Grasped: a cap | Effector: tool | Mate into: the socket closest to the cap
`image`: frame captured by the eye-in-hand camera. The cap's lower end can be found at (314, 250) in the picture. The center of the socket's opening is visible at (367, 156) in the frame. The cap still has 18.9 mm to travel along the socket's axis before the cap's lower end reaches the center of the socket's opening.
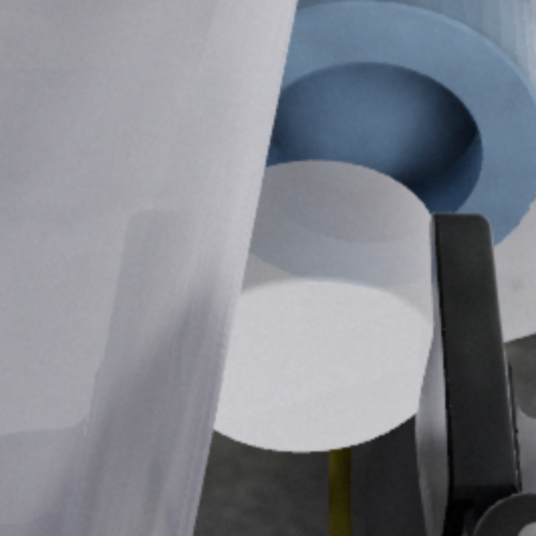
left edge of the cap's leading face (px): (187, 247)
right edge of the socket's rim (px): (481, 166)
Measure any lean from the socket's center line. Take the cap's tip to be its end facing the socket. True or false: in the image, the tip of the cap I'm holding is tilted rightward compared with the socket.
False
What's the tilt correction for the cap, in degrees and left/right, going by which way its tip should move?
4° right
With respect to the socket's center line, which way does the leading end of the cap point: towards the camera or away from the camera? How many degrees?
towards, 4°
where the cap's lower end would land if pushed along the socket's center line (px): (327, 151)
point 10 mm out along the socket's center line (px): (363, 206)
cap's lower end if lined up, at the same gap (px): (358, 255)
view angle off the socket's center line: 39°
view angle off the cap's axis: 47°
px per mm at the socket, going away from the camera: 5.9
